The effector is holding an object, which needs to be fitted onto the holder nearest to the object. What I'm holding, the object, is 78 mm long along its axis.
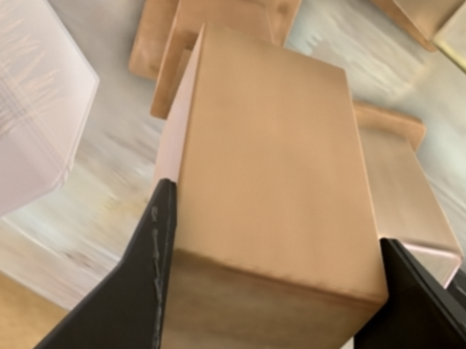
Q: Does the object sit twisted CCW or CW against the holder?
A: It sits twisted 3° CW.

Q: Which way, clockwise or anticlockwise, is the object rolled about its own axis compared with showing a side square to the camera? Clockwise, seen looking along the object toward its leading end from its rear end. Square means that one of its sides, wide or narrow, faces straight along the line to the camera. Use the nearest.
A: clockwise

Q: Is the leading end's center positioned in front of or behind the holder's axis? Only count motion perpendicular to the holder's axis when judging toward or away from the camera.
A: behind

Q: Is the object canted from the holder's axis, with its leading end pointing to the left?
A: no

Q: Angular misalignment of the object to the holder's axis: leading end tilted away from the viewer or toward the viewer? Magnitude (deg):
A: toward, 9°

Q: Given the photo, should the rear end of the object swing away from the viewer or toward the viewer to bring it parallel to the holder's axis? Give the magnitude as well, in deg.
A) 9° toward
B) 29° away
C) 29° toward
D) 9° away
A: A

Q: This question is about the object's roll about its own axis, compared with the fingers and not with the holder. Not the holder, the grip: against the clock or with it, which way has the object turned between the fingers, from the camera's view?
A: with
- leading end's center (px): [250, 103]
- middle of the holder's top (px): [211, 87]
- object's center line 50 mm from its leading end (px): [246, 231]
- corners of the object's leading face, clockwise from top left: [204, 19], [347, 68], [287, 172], [161, 134]
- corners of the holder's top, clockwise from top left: [174, 25], [279, 56], [245, 143], [148, 117]
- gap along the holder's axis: 6.3 mm
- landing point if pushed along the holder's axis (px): [249, 93]
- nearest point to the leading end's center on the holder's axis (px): [211, 96]
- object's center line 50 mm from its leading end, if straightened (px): [259, 206]
